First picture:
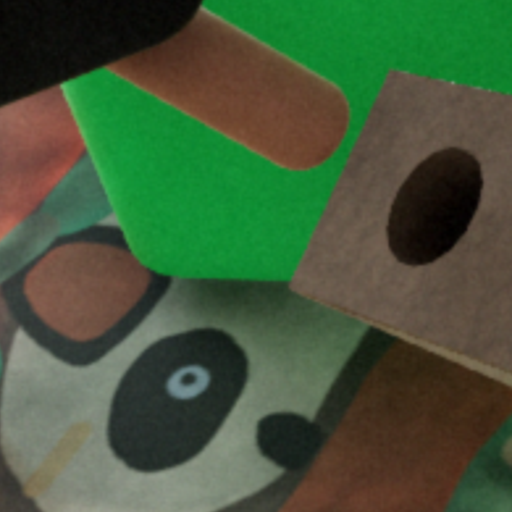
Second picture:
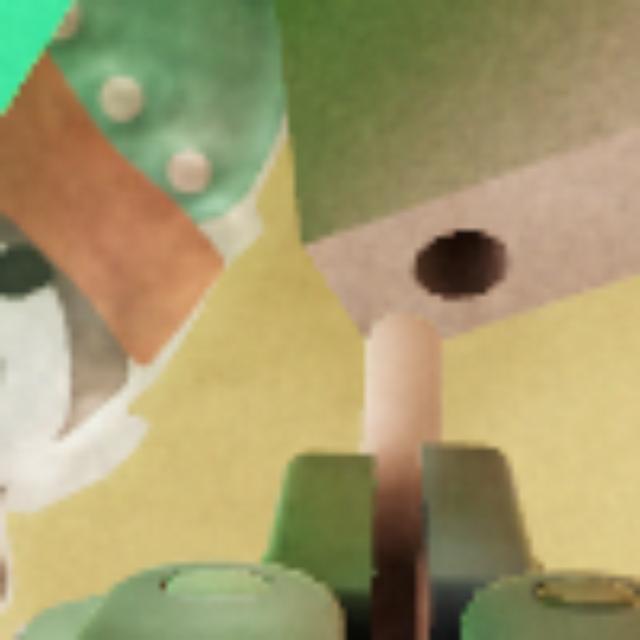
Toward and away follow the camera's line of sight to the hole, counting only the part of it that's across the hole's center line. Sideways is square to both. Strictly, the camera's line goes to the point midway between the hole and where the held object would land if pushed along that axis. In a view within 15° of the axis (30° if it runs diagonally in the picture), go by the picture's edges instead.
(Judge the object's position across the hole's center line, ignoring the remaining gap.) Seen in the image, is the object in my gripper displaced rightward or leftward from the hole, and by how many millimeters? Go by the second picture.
Leftward, 5.1 mm

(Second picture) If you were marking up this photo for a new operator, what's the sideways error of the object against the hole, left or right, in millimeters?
Left, 5.1 mm

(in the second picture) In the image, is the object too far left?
Yes

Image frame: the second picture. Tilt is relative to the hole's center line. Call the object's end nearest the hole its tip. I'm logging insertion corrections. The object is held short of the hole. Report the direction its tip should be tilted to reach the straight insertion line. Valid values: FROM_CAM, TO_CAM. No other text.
TO_CAM

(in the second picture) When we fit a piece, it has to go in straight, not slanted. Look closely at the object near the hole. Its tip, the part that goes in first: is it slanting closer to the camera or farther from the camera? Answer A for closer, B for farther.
B

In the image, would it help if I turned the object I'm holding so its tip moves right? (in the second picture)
No

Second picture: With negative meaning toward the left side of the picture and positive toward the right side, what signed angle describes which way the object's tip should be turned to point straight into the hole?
-7°

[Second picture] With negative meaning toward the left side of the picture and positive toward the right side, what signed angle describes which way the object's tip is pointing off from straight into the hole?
+7°
